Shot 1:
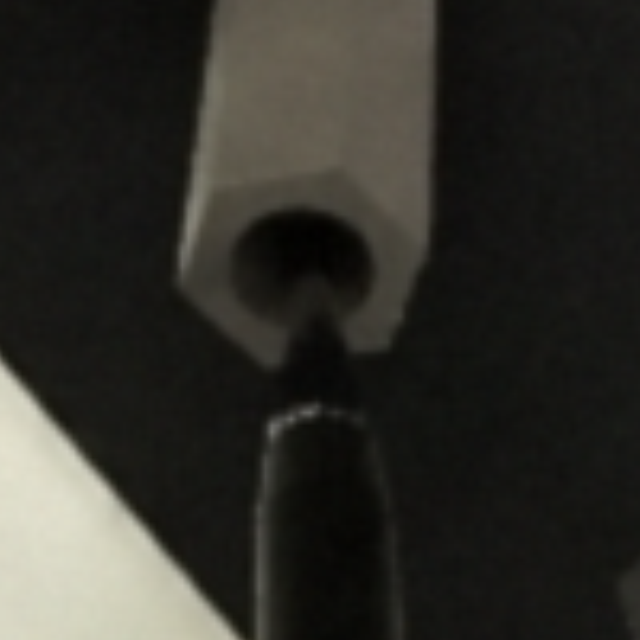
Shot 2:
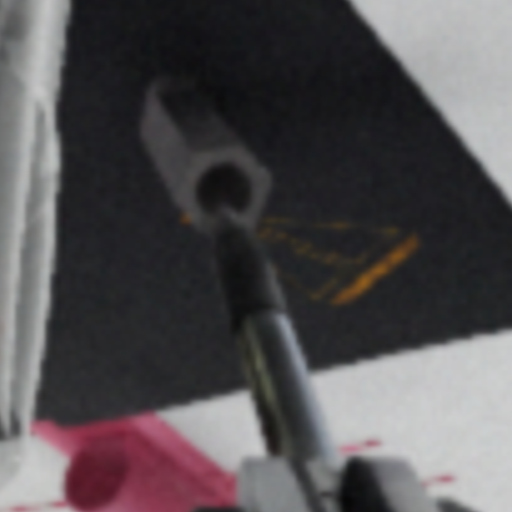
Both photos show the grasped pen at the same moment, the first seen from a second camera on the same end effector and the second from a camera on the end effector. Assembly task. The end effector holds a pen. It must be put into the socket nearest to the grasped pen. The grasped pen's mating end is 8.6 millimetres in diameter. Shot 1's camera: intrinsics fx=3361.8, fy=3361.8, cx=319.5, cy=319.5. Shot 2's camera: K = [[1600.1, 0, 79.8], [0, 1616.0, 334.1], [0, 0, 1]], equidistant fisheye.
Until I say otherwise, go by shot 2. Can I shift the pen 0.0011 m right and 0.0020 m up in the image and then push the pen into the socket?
No. Tilt the pen's rear end 4° right, pivoting on its leading end. Then make that move, and guide it straight in.
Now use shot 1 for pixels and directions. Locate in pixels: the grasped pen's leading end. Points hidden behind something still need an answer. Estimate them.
[313, 283]
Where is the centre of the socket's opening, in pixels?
[301, 269]
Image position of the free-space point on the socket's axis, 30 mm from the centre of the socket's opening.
[280, 532]
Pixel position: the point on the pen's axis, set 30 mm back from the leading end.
[325, 551]
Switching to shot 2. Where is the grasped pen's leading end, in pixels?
[221, 209]
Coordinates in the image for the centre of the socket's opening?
[224, 191]
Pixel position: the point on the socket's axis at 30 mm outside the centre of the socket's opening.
[252, 236]
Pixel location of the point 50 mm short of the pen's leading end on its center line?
[250, 296]
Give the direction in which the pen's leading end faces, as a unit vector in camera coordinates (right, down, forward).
[0.00, -0.33, 0.95]
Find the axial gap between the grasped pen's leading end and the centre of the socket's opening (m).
0.0048 m
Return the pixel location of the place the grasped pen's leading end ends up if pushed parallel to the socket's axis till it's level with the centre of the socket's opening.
[217, 202]
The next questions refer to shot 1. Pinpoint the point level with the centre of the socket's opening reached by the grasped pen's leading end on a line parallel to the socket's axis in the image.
[316, 245]
